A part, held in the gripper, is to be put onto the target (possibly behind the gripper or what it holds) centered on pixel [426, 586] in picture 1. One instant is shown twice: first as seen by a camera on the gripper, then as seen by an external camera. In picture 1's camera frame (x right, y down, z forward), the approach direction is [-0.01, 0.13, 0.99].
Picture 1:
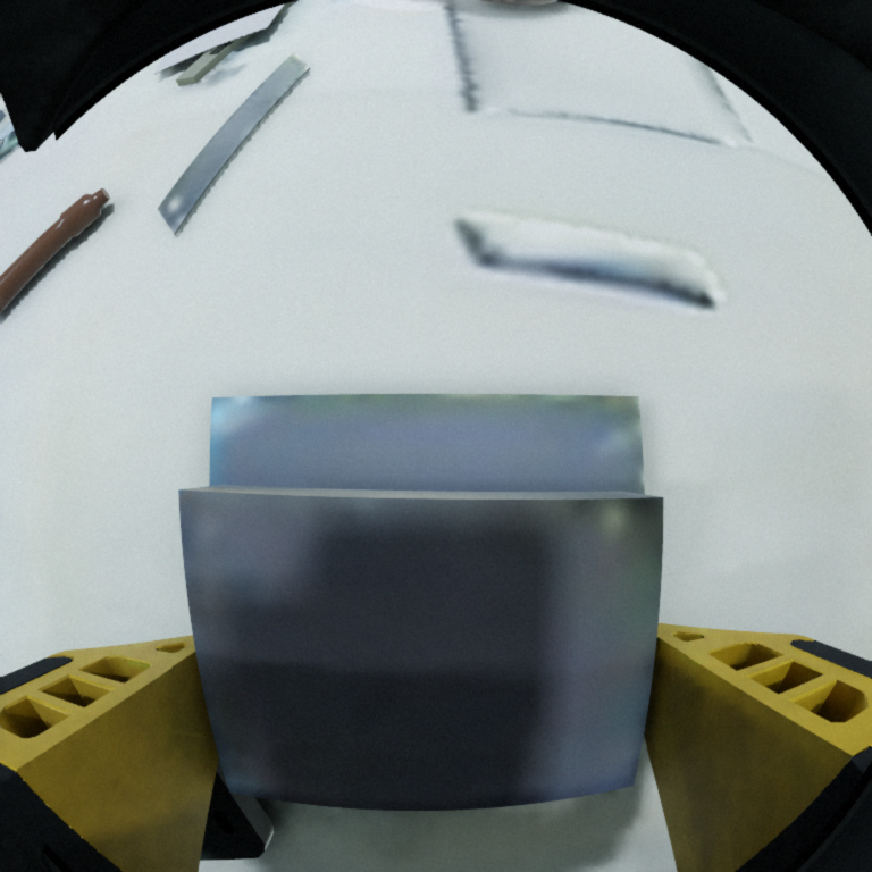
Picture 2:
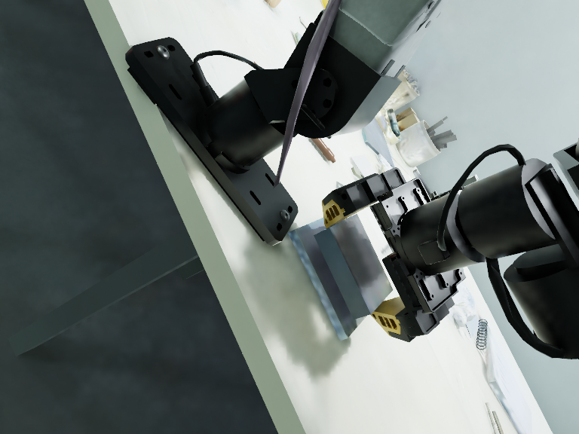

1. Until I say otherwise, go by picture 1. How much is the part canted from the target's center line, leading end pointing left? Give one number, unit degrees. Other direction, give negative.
1
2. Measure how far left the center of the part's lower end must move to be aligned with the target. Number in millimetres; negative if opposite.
-0.3
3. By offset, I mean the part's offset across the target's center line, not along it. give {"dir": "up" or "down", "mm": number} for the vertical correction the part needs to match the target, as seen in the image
{"dir": "up", "mm": 9.2}
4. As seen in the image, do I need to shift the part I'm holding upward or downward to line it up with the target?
upward
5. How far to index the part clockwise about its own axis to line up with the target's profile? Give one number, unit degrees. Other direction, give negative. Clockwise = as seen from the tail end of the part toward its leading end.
0
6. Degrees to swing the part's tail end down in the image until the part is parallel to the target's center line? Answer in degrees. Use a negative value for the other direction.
-4
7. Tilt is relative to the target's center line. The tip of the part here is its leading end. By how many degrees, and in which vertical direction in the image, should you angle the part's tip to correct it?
4° down
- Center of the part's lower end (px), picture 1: (425, 639)
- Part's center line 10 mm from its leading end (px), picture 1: (425, 657)
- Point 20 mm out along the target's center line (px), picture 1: (426, 606)
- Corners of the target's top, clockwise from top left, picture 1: (211, 397), (639, 391), (633, 732), (228, 737)
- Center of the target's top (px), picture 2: (339, 269)
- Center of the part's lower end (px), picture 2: (347, 266)
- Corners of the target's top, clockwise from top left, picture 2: (294, 228), (332, 213), (377, 303), (347, 338)
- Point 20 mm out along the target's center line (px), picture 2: (355, 262)
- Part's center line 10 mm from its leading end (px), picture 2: (355, 263)
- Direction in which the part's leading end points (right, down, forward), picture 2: [-0.74, 0.39, 0.55]
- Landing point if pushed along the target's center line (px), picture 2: (336, 271)
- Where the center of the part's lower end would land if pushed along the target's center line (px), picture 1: (425, 621)
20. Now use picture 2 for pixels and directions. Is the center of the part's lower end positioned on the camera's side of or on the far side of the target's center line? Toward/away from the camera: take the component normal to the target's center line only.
Camera's side
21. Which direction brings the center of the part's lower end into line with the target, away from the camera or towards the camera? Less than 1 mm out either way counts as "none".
Away
